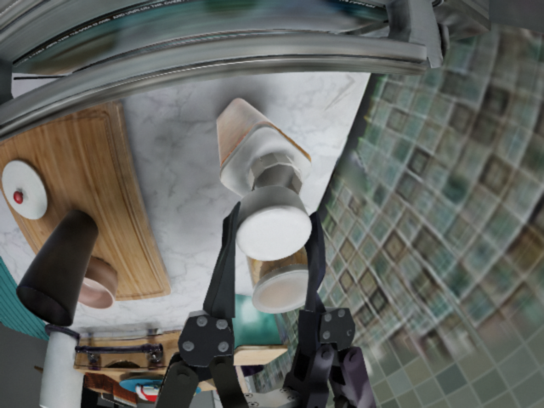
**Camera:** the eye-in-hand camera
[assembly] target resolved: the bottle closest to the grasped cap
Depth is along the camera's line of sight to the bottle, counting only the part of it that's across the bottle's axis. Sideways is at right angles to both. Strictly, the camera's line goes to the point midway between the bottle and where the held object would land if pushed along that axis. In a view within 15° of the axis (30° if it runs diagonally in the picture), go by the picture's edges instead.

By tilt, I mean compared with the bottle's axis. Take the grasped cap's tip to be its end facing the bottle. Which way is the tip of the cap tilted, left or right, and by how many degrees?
Right, 4 degrees
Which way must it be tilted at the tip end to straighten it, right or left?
left
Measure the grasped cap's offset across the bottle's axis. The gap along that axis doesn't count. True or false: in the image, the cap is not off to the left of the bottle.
False
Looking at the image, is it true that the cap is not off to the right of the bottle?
Yes
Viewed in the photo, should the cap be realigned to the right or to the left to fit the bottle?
Right
